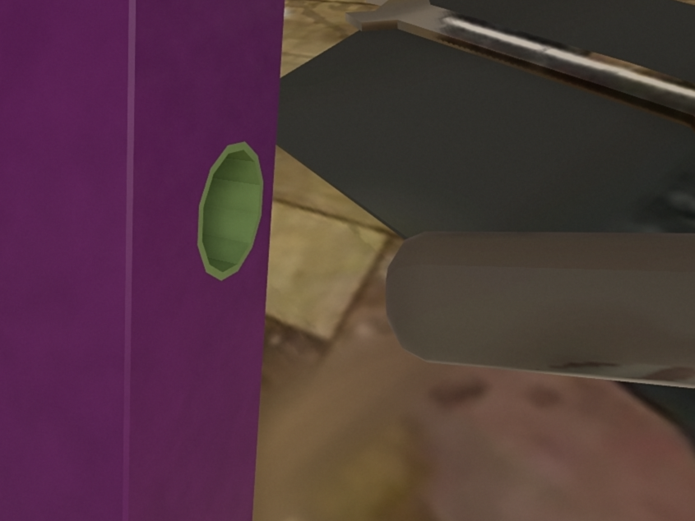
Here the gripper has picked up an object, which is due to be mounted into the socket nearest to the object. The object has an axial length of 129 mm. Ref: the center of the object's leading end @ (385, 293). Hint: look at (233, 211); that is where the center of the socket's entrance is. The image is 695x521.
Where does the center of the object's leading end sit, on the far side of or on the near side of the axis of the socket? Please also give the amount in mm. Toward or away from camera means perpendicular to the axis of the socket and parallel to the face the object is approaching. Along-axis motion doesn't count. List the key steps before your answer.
Leading end at (385, 293), socket at (233, 211)
Gap along the axis ≈ 25.0 mm
Pushed straight in, it lands at (243, 261)
Its miss has a component of 20.3 px to the far side
Scale that way ≈ 2.5 px/mm
Offset = 20.3 / 2.5 = 8.1 mm
Answer: 8.1 mm to the far side

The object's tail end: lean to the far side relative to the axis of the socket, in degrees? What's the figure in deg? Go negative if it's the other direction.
+3

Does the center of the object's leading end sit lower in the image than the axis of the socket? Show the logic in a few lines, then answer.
Leading end at (385, 293), socket at (233, 211)
Gap along the axis ≈ 25.0 mm
Pushed straight in, it lands at (243, 261)
Its miss has a component of 47.1 px toward the bottom of the picture
Scale that way ≈ 5.78 px/mm
Offset = 47.1 / 5.78 = 8.1 mm
Answer: Yes

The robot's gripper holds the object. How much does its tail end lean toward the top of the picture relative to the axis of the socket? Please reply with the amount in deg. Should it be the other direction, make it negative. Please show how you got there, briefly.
Leading end at (385, 293)
30 mm back along its center line: (615, 307)
If it were straight, that would be at (614, 344)
The difference has a component of 36.2 px toward the top of the picture
At about 7.46 px/mm, that's 36.2 / 7.46 = 4.9 mm
Its tail end leans asin(4.9 / 30) = 9° that way, so its leading end points toward the bottom of the picture
Answer: +9
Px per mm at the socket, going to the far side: 2.7
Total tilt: 10 deg
